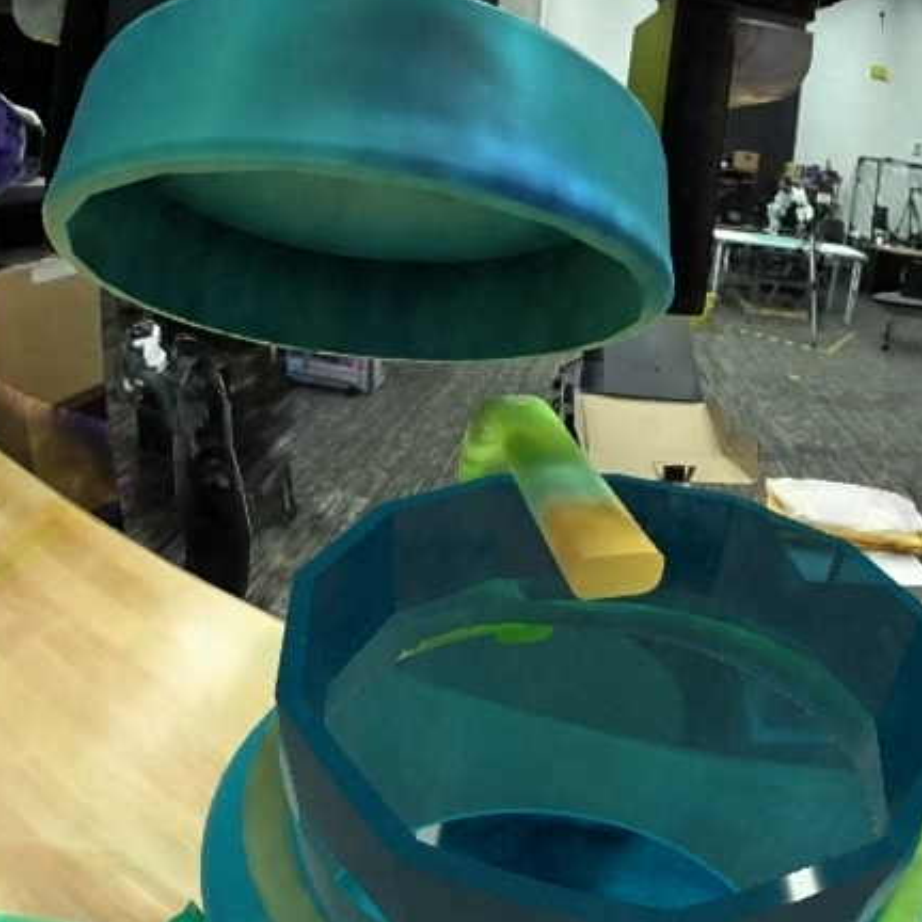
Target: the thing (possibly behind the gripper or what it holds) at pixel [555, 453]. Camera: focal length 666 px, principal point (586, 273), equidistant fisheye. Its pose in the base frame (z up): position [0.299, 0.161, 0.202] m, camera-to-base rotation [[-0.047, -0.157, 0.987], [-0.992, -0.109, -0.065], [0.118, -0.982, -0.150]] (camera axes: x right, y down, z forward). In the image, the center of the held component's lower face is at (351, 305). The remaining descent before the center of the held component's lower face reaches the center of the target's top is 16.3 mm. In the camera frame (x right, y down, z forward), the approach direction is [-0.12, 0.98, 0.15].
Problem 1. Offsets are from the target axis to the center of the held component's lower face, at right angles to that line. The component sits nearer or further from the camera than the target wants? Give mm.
Nearer, 1.5 mm.
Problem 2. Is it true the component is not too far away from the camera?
Yes
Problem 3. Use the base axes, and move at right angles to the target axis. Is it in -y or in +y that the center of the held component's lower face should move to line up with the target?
-y
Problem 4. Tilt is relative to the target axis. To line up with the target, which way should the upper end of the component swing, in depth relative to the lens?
Toward the lens
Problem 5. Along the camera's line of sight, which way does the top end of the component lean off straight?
Away from the camera
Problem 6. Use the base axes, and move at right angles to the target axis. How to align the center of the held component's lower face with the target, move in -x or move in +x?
+x
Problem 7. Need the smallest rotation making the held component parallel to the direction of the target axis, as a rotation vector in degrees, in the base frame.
[4, -27, 0]
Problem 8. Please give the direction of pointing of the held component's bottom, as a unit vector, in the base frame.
[-0.45, -0.07, -0.89]
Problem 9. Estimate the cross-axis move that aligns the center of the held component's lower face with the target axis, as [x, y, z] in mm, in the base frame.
[4.4, -24.2, 0.0]
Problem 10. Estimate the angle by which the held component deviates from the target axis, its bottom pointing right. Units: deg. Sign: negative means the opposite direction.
1
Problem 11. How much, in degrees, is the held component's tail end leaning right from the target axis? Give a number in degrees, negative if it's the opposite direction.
-1
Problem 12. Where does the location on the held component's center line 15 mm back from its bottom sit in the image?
(367, 181)
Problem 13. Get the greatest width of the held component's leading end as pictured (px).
639
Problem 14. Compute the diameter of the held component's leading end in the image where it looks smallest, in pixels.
189
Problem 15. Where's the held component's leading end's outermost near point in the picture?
(273, 159)
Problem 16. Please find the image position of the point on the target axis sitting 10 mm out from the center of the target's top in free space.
(564, 374)
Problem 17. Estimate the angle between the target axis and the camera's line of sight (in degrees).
66
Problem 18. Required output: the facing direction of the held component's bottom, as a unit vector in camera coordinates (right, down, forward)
[-0.01, 0.95, -0.31]
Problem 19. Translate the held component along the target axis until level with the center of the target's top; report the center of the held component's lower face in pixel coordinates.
(348, 442)
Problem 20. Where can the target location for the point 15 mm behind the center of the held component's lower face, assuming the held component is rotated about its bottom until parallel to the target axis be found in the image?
(361, 167)
